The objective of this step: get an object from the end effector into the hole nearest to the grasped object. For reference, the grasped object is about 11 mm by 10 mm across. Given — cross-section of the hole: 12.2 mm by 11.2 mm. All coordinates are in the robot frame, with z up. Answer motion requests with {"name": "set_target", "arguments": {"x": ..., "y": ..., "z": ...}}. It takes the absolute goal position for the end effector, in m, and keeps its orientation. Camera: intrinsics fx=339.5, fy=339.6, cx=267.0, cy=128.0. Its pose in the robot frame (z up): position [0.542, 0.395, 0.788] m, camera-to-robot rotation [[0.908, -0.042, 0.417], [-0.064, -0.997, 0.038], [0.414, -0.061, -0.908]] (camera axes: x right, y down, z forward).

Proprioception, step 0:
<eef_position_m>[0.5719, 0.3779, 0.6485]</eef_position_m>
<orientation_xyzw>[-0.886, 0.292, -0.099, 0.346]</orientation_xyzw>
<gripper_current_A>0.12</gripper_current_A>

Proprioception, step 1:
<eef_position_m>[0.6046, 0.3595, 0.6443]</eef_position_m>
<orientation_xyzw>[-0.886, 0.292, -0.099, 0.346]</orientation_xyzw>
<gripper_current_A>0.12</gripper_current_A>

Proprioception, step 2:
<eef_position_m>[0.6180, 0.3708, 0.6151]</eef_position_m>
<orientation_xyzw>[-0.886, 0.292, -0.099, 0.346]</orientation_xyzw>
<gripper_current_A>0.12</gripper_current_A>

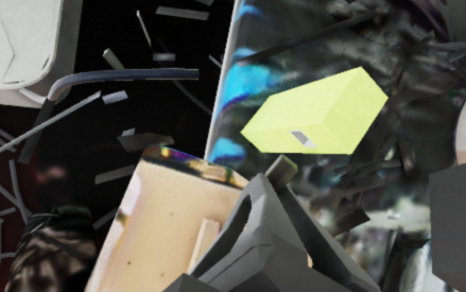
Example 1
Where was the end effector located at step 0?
[0.5719, 0.3779, 0.6485]
